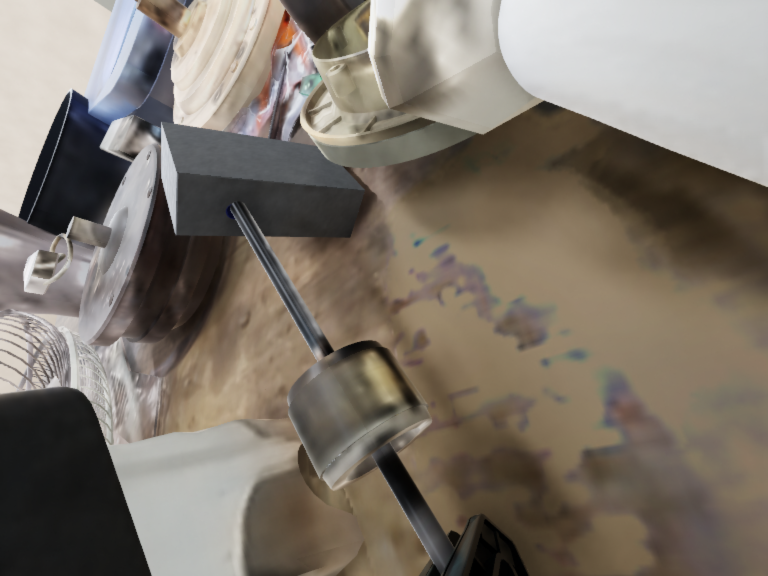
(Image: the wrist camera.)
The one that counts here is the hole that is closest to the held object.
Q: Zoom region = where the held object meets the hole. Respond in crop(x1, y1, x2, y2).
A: crop(180, 150, 290, 260)
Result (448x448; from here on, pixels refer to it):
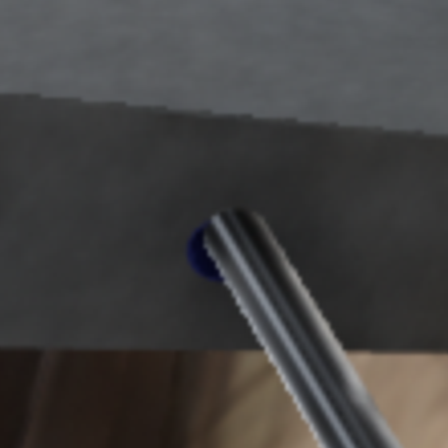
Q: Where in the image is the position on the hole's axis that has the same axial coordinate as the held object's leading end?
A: (240, 285)
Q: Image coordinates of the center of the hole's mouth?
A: (224, 250)
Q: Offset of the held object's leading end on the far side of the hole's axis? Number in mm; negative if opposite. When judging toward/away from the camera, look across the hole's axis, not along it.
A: -7
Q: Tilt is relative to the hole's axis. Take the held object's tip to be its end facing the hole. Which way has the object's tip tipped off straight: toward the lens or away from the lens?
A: Toward the lens, by 10°.
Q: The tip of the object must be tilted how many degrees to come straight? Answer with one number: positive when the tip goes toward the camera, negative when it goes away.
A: -10°
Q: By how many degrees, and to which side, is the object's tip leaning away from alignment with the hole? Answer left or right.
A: 4 degrees, left
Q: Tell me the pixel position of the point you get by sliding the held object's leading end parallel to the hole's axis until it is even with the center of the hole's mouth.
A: (215, 192)
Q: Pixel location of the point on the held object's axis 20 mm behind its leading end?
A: (302, 347)
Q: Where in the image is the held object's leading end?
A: (231, 227)
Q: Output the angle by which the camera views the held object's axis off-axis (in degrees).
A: 42
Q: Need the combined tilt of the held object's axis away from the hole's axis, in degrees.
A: 11
